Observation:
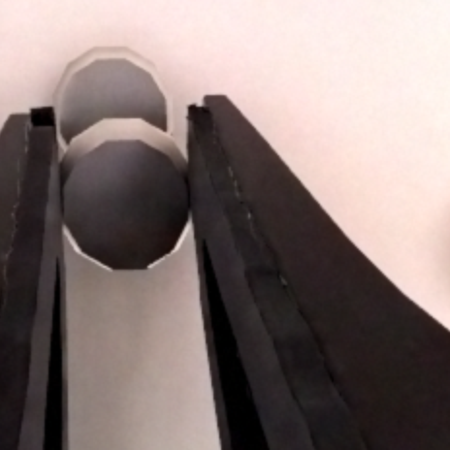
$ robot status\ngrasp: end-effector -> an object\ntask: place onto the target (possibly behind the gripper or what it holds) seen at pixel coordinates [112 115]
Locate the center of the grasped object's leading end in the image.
(123, 184)

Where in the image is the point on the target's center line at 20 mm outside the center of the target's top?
(119, 169)

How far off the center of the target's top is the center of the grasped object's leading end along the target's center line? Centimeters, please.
Unclear from nearly end-on: about 0.60 to 1.80 cm. A look from the side would settle it.

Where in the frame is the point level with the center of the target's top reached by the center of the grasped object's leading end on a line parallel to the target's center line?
(120, 159)

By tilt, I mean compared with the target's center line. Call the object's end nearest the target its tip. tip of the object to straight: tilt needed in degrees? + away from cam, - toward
+6°

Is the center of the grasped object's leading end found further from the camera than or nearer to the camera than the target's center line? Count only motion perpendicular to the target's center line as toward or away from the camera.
Further

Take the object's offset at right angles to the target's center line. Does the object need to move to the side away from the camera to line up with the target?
No
